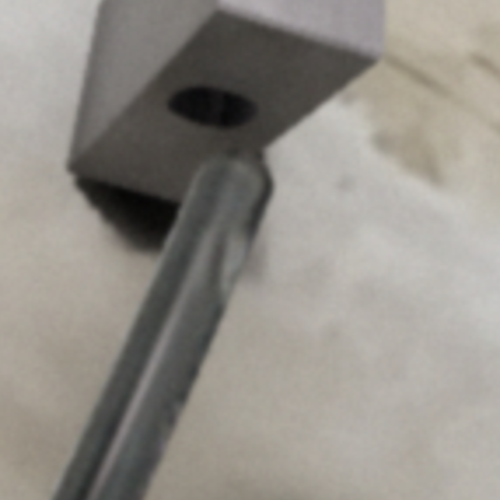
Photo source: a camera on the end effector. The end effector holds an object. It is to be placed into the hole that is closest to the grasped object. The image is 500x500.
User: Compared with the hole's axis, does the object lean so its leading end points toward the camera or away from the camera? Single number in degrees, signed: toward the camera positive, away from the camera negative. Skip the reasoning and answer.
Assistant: -1
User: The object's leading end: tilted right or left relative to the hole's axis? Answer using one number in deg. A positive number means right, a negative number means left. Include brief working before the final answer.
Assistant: Leading end at [243, 161]
30 mm back along its center line: [144, 392]
If it were straight, that would be at [211, 411]
The difference has a component of 69.6 px left
At about 9.33 px/mm, that's 69.6 / 9.33 = 7.5 mm
Its tail end leans asin(7.5 / 30) = 14° that way, so its leading end points right
Final answer: 14
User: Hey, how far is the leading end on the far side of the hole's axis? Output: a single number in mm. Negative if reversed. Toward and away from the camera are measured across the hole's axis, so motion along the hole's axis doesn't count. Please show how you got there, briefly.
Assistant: Leading end at [243, 161], hole at [212, 108]
Gap along the axis ≈ 4.4 mm
Pushed straight in, it lands at [247, 128]
Its miss has a component of 16.4 px away from the camera
Scale that way ≈ 3.56 px/mm
Offset = 16.4 / 3.56 = 4.6 mm
Final answer: 4.6
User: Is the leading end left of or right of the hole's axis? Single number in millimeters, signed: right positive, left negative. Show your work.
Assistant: Leading end at [243, 161], hole at [212, 108]
Gap along the axis ≈ 4.4 mm
Pushed straight in, it lands at [247, 128]
Its miss has a component of 37.1 px right
Scale that way ≈ 8.48 px/mm
Offset = 37.1 / 8.48 = 4.4 mm
Final answer: 4.4
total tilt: 14°
